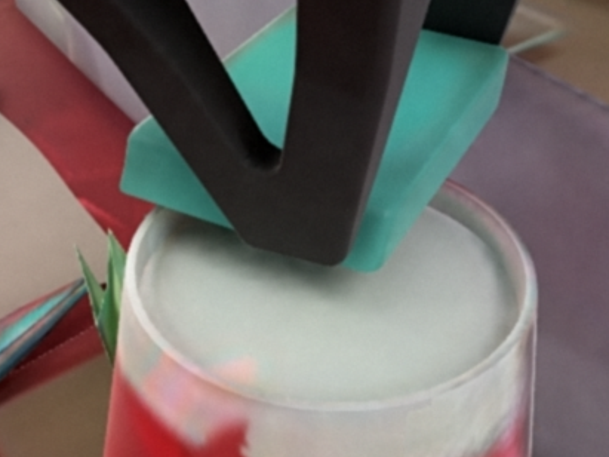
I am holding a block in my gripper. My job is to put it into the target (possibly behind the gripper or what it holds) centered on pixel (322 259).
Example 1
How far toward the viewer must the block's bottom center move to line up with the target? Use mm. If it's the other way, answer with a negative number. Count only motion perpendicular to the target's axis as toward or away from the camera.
22.2
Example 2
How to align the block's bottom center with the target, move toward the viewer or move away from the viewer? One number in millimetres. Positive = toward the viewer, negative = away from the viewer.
22.2
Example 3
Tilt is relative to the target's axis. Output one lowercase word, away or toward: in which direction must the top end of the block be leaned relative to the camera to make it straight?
away
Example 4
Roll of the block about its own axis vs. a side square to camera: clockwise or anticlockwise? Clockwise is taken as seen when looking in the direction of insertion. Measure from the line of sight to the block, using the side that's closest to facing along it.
Clockwise
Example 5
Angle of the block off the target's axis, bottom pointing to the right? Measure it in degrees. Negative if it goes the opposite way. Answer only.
1.2
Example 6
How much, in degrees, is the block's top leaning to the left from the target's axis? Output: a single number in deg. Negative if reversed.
1.2
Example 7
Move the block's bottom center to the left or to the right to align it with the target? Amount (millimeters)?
0.6 mm right
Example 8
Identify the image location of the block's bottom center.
(316, 146)
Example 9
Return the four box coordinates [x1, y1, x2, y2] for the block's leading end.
[115, 51, 504, 281]
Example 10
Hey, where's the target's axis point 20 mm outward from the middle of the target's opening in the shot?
(320, 128)
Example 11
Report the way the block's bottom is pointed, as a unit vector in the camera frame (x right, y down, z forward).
[0.09, 0.89, 0.46]
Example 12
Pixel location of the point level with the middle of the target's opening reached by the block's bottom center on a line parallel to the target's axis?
(317, 167)
